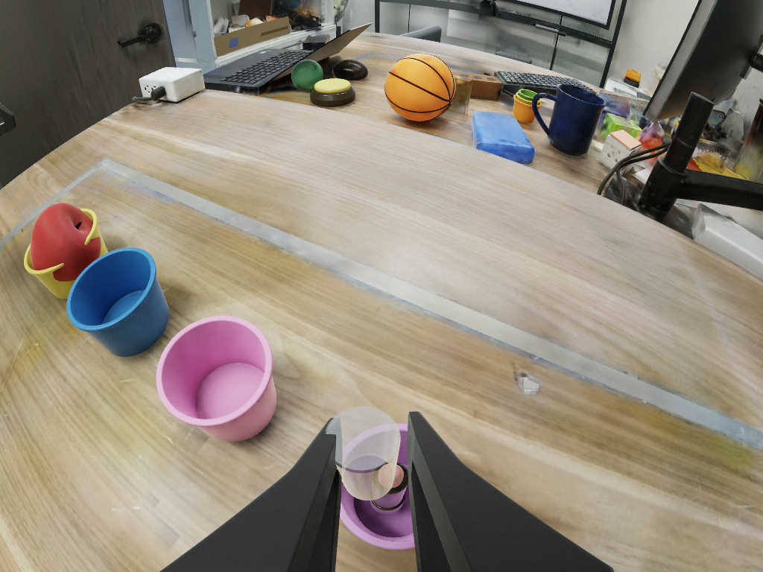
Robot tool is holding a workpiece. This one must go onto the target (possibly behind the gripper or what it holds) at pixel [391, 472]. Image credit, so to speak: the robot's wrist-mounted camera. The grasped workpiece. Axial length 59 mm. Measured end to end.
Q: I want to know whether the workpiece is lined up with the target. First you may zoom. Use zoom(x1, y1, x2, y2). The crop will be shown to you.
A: zoom(310, 430, 420, 540)
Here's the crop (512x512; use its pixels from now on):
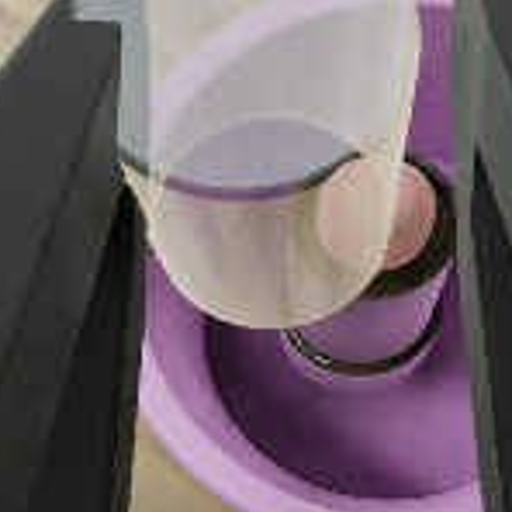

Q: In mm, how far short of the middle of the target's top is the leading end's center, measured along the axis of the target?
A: Unclear when looking along the axis: about 0 to 7 mm. A look from the side would settle it.
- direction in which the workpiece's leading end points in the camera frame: [-0.02, 0.63, 0.78]
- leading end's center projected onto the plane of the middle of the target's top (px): [272, 225]
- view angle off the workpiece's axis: 10°

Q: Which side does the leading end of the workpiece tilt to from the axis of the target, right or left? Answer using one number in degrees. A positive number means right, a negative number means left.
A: +1
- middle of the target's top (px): [378, 196]
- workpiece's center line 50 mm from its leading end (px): [259, 75]

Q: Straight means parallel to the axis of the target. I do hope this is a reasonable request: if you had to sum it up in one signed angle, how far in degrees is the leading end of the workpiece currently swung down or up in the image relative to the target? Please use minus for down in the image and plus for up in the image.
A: +2°

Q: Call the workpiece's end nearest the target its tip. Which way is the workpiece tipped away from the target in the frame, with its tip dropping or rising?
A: rising
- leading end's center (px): [272, 222]

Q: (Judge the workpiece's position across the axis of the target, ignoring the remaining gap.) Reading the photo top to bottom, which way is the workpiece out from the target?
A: Toward the bottom
